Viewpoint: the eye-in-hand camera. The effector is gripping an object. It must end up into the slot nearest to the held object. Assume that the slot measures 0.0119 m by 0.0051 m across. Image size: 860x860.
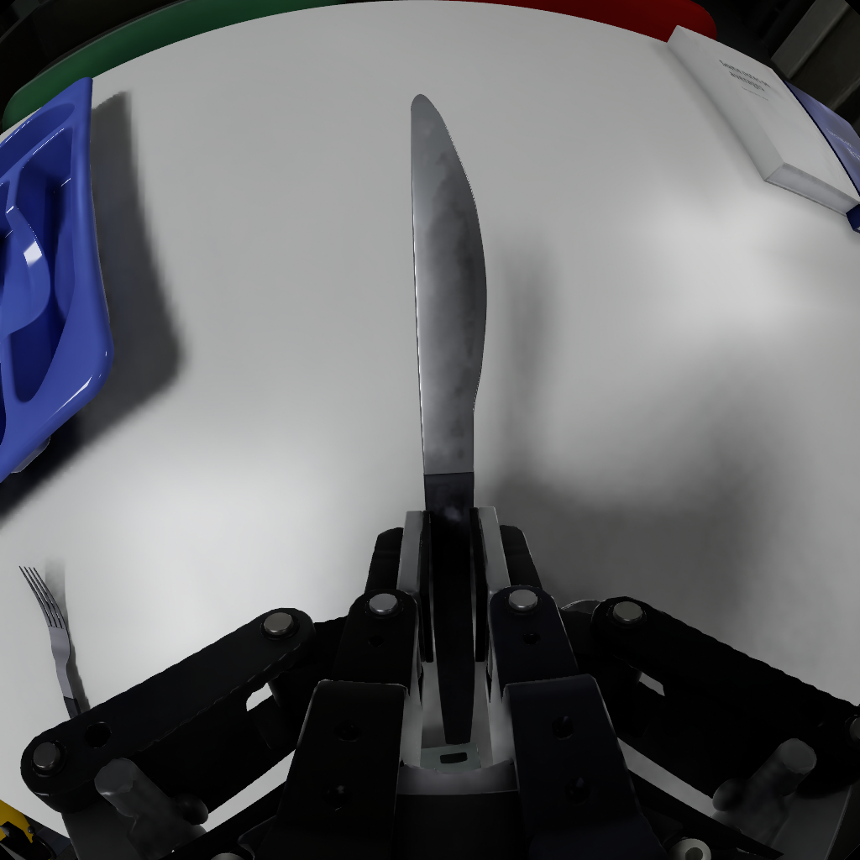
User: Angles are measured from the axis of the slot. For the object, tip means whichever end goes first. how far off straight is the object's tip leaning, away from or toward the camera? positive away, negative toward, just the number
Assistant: -9.3°
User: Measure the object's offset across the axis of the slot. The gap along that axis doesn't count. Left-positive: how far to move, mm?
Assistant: 2 mm
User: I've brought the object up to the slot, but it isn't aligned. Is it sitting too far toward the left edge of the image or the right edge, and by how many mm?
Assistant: The right edge, 2 mm
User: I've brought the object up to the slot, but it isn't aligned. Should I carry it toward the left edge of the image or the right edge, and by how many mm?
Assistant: The left edge, 2 mm
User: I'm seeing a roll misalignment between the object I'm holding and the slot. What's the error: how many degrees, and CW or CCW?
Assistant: 5.1° CW
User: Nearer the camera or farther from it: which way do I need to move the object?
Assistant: Farther from it.
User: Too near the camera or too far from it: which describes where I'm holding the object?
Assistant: Too near the camera.
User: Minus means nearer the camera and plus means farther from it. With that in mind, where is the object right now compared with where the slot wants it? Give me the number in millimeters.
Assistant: -4 mm
